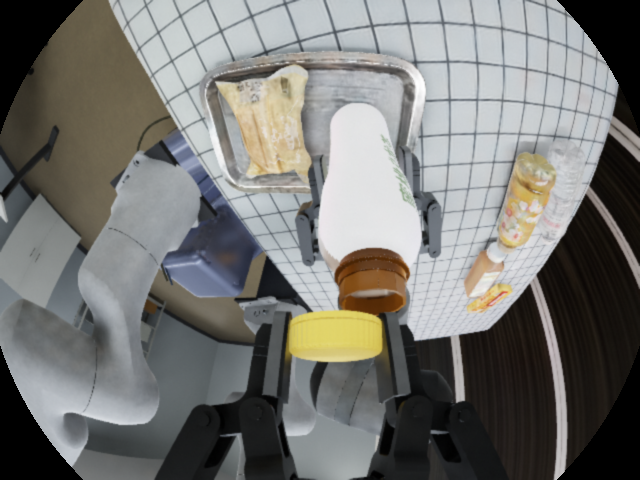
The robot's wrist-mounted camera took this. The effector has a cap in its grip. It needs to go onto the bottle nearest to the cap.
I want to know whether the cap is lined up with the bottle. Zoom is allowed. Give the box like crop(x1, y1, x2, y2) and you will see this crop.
crop(200, 140, 480, 420)
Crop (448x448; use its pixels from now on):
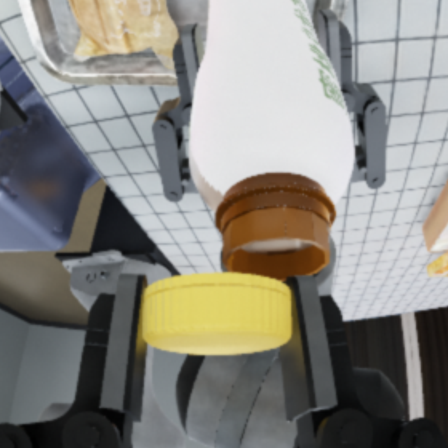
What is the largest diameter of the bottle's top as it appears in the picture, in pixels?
108
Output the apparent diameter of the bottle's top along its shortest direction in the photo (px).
43
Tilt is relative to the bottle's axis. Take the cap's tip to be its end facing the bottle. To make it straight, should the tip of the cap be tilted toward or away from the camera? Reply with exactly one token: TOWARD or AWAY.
AWAY
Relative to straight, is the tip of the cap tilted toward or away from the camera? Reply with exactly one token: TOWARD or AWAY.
TOWARD
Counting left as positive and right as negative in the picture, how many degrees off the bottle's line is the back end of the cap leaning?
-3°
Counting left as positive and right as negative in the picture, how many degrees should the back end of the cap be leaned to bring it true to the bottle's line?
3°
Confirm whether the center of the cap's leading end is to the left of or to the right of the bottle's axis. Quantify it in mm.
17.3 mm left
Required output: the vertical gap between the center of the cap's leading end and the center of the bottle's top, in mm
14.7
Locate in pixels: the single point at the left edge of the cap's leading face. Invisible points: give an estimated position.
(145, 297)
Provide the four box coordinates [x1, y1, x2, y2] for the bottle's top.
[222, 237, 330, 282]
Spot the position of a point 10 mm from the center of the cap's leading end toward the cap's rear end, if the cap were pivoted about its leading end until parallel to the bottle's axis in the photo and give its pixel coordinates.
(214, 331)
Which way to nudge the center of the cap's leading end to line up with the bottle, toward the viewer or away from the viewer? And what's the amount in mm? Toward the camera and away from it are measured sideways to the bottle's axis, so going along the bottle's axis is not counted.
10.0 mm away
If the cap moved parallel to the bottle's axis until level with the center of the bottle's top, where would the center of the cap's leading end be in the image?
(219, 249)
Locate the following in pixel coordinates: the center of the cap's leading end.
(217, 296)
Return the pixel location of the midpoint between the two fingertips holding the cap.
(216, 308)
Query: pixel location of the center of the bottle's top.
(276, 262)
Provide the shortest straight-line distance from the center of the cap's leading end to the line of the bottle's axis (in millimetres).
19.9
